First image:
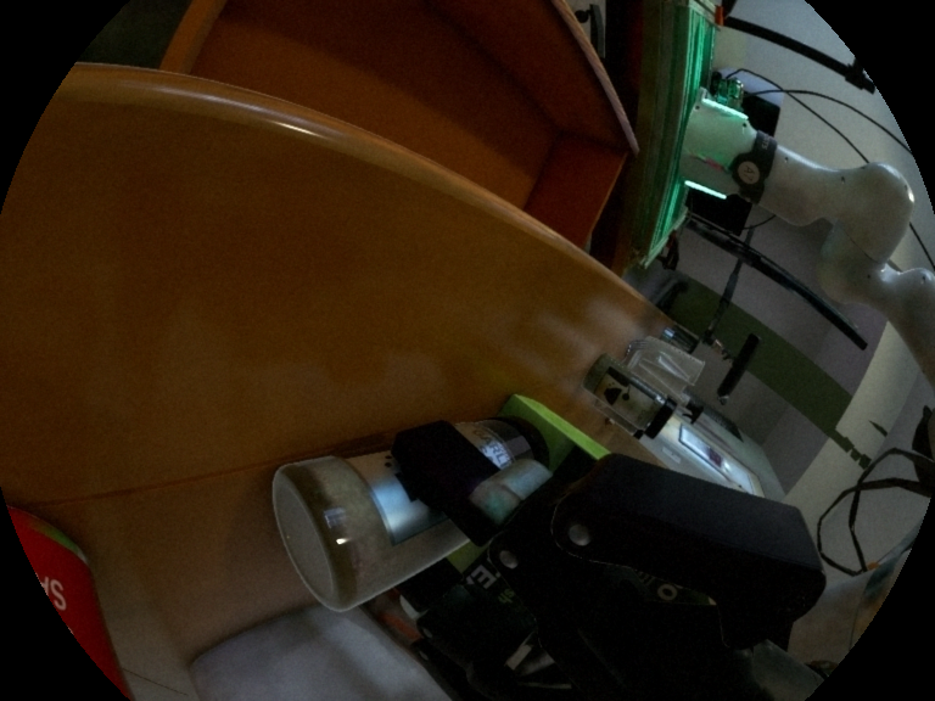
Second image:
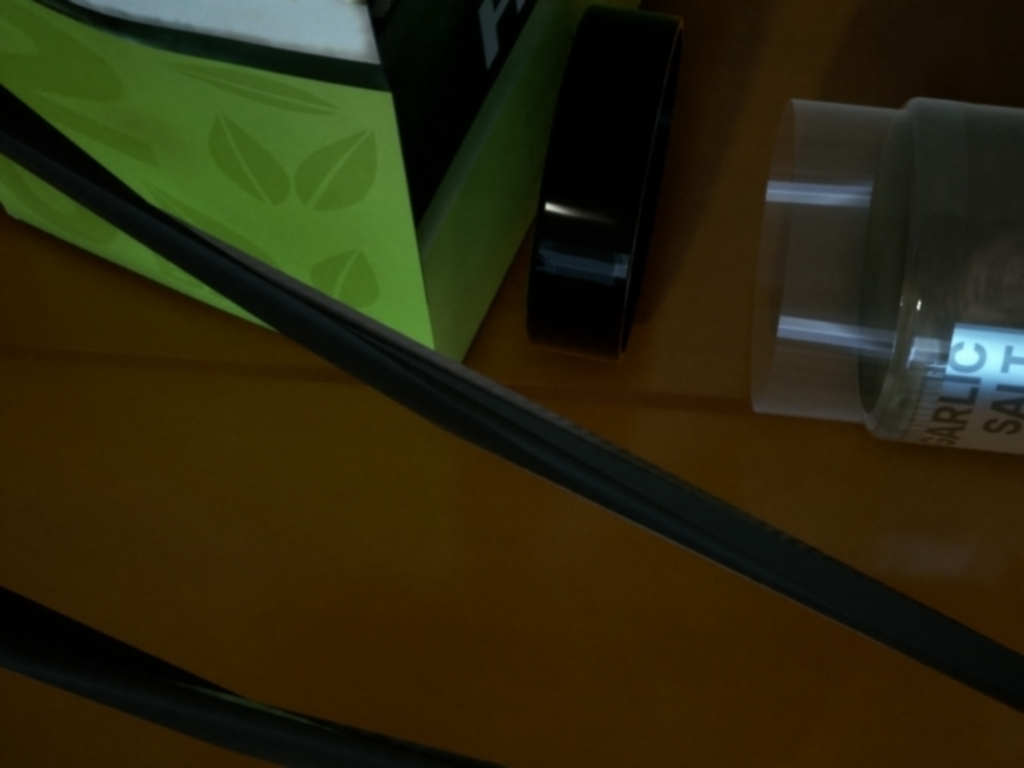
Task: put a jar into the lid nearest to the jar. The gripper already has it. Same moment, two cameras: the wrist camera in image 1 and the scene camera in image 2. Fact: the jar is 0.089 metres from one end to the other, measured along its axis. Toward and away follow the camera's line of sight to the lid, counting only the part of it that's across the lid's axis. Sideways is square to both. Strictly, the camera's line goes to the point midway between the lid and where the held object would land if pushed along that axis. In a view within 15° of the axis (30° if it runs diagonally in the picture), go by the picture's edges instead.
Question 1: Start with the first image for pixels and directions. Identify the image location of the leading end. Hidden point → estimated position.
[495, 463]
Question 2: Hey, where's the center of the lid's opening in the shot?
[498, 462]
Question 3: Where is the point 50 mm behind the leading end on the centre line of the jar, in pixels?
[408, 503]
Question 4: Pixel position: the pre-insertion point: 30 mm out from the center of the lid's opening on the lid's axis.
[463, 478]
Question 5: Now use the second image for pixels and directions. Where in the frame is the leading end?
[771, 256]
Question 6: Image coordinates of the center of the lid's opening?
[652, 192]
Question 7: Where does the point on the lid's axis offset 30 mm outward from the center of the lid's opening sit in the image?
[882, 233]
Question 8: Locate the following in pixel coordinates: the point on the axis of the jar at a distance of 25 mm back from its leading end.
[970, 276]
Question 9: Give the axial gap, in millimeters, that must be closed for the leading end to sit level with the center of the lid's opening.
16.6 mm
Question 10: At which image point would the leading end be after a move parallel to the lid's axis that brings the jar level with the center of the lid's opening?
[641, 233]
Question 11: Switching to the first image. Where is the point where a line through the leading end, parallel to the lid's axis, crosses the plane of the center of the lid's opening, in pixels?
[512, 455]
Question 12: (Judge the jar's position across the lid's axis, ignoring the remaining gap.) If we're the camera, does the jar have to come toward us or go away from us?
away from us
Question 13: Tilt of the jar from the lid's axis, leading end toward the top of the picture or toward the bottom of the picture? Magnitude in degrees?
up, 1°
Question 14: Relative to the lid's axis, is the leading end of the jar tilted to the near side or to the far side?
near side
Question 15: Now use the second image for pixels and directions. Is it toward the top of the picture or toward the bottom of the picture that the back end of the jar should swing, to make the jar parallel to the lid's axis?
down
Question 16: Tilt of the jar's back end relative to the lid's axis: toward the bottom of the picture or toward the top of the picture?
up
